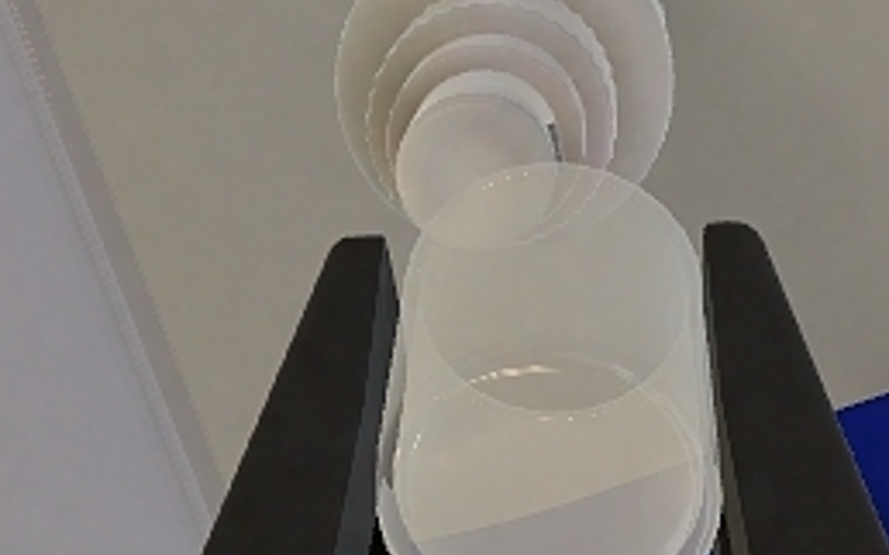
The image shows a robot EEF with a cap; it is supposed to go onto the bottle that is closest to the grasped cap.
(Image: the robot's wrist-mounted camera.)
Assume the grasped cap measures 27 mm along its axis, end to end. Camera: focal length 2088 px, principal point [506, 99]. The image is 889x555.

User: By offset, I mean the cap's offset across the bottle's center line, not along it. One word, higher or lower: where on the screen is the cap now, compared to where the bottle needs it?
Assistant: lower
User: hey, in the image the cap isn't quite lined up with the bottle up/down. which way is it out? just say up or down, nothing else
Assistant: down
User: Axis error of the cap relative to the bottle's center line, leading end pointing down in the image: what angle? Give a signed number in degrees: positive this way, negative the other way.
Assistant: -14
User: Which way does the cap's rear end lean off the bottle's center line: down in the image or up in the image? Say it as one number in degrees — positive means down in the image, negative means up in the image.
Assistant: 14
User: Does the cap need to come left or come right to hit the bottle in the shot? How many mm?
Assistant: Left, 7 mm
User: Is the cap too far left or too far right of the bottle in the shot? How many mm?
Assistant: Right, 7 mm
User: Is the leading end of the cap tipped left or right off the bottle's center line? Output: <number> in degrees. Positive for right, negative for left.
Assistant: -1
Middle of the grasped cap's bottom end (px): [553, 294]
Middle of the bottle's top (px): [475, 174]
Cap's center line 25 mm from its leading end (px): [548, 491]
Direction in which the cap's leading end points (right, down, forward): [0.03, -0.40, 0.92]
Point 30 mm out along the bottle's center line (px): [447, 261]
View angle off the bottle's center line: 12°
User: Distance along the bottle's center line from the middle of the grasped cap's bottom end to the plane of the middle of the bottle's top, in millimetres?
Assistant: Hard to tell from nearly end-on: roughly 14 to 32 mm. A look from the side would settle it.
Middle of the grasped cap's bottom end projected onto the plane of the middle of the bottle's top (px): [561, 218]
